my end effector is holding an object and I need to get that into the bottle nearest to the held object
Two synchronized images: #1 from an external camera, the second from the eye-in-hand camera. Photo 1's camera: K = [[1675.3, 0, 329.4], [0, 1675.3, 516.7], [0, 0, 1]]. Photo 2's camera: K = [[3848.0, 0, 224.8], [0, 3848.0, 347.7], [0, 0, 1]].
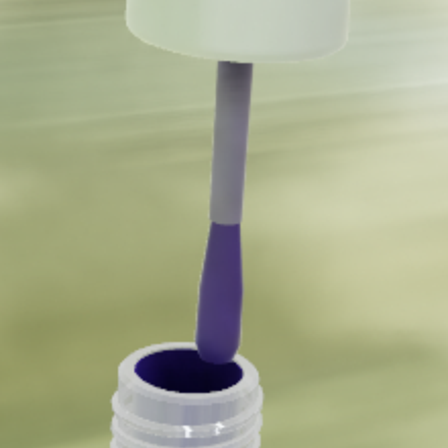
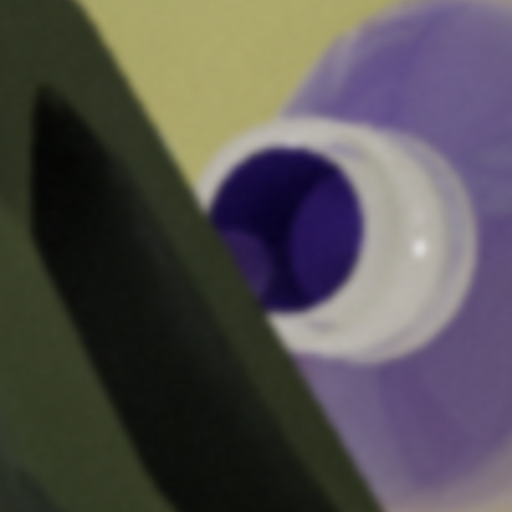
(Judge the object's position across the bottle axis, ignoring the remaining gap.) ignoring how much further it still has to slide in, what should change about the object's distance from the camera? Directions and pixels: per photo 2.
make it closer

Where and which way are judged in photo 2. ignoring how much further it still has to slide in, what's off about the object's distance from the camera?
it's too far
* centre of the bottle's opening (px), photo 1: (189, 369)
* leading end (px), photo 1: (216, 357)
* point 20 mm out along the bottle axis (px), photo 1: (200, 140)
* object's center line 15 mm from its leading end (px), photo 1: (227, 189)
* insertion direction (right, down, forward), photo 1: [-0.09, 0.86, 0.50]
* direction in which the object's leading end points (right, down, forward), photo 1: [-0.09, 0.87, 0.49]
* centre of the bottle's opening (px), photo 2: (283, 230)
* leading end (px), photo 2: (248, 269)
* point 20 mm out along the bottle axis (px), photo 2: (137, 204)
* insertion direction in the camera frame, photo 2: [0.38, 0.04, 0.93]
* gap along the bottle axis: 0 mm
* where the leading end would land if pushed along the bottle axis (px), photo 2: (251, 270)
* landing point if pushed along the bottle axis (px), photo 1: (216, 362)
